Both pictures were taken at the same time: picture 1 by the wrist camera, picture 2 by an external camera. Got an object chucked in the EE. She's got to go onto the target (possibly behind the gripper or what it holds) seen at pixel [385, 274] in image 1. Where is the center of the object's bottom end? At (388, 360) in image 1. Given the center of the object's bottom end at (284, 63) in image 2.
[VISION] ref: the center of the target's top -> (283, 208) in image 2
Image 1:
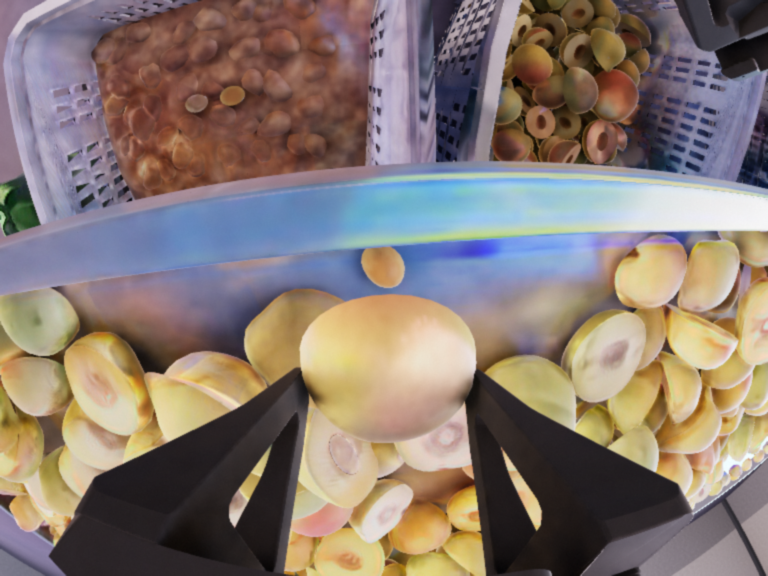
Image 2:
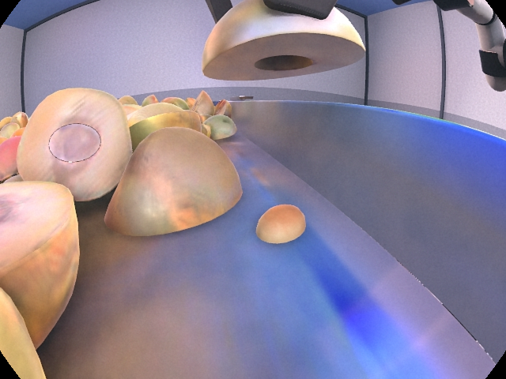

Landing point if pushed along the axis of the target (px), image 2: (279, 202)

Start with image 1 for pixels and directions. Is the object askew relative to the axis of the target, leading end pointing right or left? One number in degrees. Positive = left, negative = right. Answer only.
-8

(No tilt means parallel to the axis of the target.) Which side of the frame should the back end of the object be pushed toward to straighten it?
Right
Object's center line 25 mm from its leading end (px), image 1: (389, 429)
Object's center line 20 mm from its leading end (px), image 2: (275, 15)

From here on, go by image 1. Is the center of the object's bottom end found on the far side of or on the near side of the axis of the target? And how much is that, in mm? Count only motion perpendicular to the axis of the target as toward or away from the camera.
Near side, 1.0 mm

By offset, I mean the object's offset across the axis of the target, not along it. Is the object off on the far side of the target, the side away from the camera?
No
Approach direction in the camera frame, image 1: [-0.12, -0.53, 0.84]
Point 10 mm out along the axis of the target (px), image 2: (285, 184)

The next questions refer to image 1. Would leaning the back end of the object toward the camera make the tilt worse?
No

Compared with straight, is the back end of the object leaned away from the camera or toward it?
Away from the camera
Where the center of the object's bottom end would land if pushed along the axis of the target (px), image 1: (373, 275)
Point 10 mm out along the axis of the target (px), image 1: (388, 286)
